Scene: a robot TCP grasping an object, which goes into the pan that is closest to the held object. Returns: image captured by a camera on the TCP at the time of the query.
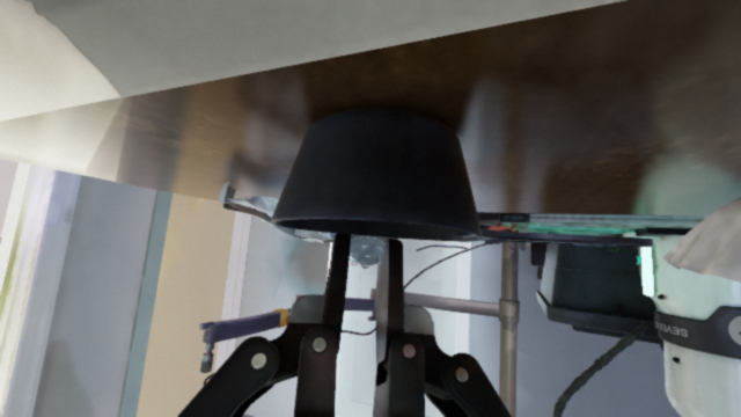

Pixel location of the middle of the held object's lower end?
(366, 244)

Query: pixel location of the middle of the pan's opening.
(375, 229)

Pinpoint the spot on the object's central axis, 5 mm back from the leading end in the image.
(365, 254)

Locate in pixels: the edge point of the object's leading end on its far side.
(366, 252)

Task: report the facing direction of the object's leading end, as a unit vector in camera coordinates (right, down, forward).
[0.05, -0.83, 0.55]

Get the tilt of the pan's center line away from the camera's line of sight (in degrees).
85.9 degrees

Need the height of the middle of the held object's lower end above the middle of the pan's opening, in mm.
6.8 mm

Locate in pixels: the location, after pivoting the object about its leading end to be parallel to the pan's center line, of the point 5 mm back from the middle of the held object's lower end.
(365, 255)

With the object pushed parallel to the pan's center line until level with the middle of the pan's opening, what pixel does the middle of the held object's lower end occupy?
(367, 228)

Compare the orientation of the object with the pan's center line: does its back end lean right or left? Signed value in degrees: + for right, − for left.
1.1

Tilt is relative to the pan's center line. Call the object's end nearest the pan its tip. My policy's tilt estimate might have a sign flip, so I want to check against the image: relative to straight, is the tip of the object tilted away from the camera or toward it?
The tip is tilted away from the camera.

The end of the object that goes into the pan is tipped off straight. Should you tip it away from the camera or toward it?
toward

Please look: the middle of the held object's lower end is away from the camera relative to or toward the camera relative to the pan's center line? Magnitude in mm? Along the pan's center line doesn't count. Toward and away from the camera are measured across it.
Hard to tell from this view: somewhere between 23.0 mm toward and 7.0 mm away. A closer look or another angle would help.
